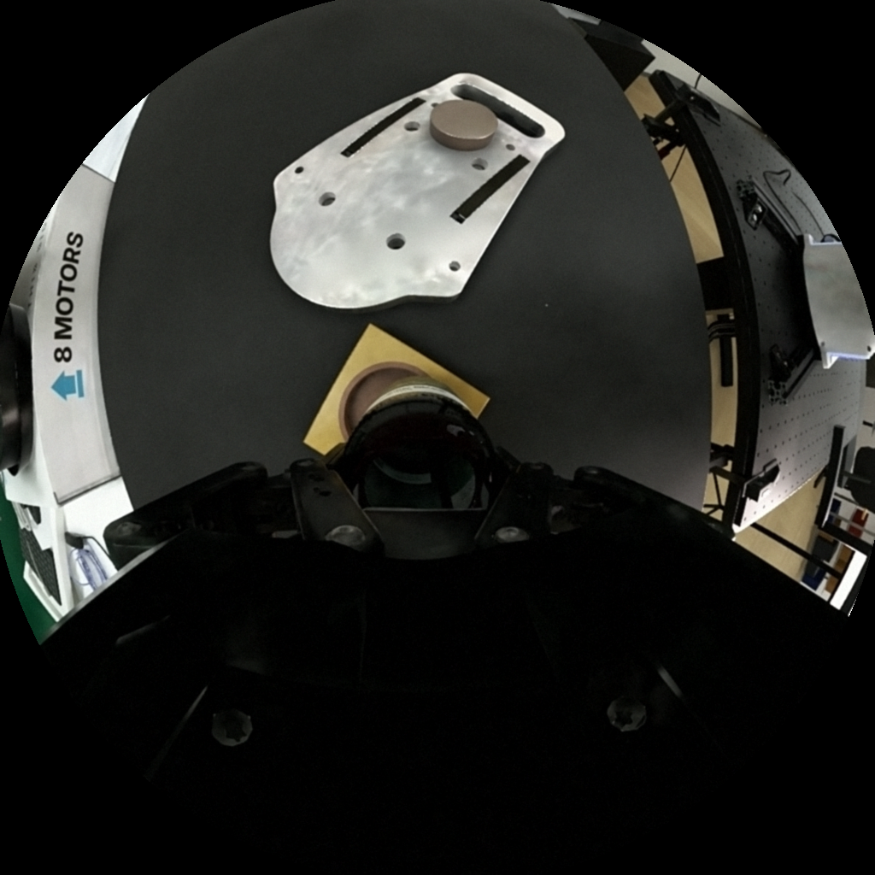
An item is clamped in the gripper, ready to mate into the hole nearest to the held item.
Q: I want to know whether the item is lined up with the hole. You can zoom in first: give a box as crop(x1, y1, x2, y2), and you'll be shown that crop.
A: crop(280, 310, 550, 580)
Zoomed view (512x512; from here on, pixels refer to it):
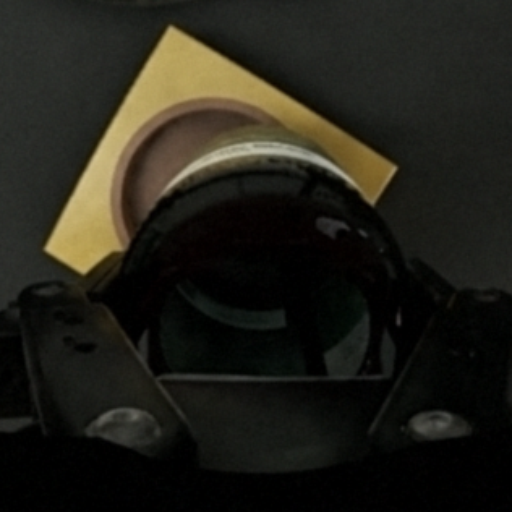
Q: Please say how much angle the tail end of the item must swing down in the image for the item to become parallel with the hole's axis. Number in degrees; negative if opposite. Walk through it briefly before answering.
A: Leading end at (260, 214)
50 mm back along its center line: (262, 259)
If it were straight, that would be at (260, 245)
The difference has a component of 14.5 px down in the image
At about 3.64 px/mm, that's 14.5 / 3.64 = 4.0 mm
Its tail end leans asin(4.0 / 50) = 5° that way, so its leading end points up in the image
Final answer: -5
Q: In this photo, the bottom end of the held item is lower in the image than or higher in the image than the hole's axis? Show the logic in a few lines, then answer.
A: Leading end at (260, 214), hole at (212, 202)
Gap along the axis ≈ 4.6 mm
Pushed straight in, it lands at (260, 212)
Its miss has a component of 10.5 px down in the image
Scale that way ≈ 2.77 px/mm
Offset = 10.5 / 2.77 = 3.8 mm
Final answer: Lower
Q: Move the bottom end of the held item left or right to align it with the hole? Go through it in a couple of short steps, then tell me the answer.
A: Leading end at (260, 214), hole at (212, 202)
Gap along the axis ≈ 4.6 mm
Pushed straight in, it lands at (260, 212)
Its miss has a component of 47.9 px right
Scale that way ≈ 2.8 px/mm
Offset = 47.9 / 2.8 = 17.1 mm
Final answer: Left
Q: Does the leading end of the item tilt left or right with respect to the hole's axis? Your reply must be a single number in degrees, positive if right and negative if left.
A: 0
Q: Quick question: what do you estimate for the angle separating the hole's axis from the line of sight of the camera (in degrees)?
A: 9
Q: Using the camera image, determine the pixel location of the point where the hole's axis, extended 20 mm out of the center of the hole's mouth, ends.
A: (207, 211)
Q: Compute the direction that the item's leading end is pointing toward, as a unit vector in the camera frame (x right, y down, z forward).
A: [-0.07, -0.29, 0.96]
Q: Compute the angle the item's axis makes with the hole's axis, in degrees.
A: 5
